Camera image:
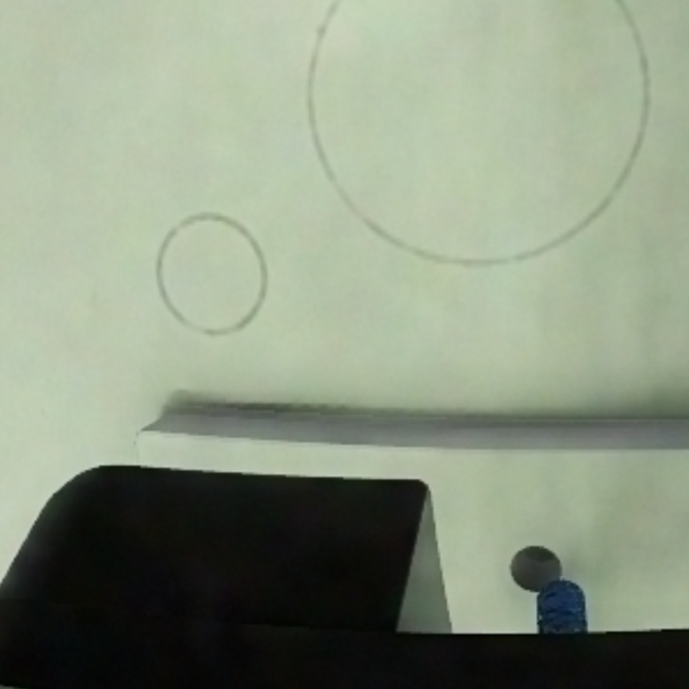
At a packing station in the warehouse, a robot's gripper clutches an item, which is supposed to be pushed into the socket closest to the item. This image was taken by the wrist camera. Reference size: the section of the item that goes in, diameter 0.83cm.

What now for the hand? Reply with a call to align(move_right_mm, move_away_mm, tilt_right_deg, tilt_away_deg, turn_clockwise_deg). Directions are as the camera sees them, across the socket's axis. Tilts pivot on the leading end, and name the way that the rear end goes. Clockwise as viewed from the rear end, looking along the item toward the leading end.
align(-5.1, -2.2, -5, -5, 0)
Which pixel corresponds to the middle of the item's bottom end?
(560, 597)
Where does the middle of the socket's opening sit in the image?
(535, 569)
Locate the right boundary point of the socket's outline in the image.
(561, 573)
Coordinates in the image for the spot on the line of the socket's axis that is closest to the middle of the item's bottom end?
(533, 582)
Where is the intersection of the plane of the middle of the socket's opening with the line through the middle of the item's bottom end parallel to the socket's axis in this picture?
(562, 585)
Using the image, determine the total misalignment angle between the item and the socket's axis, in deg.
7°
